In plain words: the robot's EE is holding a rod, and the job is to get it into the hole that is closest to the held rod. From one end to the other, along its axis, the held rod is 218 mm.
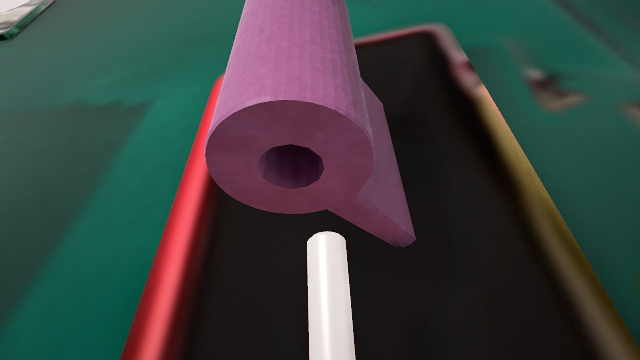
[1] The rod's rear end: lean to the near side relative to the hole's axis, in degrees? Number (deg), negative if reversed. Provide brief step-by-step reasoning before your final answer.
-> Leading end at x=326, y=236
10 mm back along its center line: x=330, y=325
If it were straight, that would be at x=330, y=322
The difference has a component of 4.6 px to the far side
At about 2.81 px/mm, that's 4.6 / 2.81 = 1.6 mm
Its rear end leans asin(1.6 / 10) = 9° that way, so its leading end points to the near side
Final answer: -9
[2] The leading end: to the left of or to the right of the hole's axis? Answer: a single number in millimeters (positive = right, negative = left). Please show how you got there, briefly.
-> Leading end at x=326, y=236, hole at x=291, y=168
Gap along the axis ≈ 8.6 mm
Pushed straight in, it lands at x=323, y=181
Its miss has a component of 32.2 px right
Scale that way ≈ 7.38 px/mm
Offset = 32.2 / 7.38 = 4.4 mm
Final answer: 4.4
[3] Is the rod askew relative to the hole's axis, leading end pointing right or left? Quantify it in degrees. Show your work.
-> Leading end at x=326, y=236
10 mm back along its center line: x=330, y=325
If it were straight, that would be at x=330, y=322
The difference has a component of 1.6 px right
At about 9.54 px/mm, that's 1.6 / 9.54 = 0.2 mm
Its rear end leans asin(0.2 / 10) = 1° that way, so its leading end points left
Final answer: left, 1°
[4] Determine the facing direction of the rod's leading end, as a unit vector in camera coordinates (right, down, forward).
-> [-0.04, -0.86, 0.50]
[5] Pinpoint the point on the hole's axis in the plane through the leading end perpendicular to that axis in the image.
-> x=289, y=224
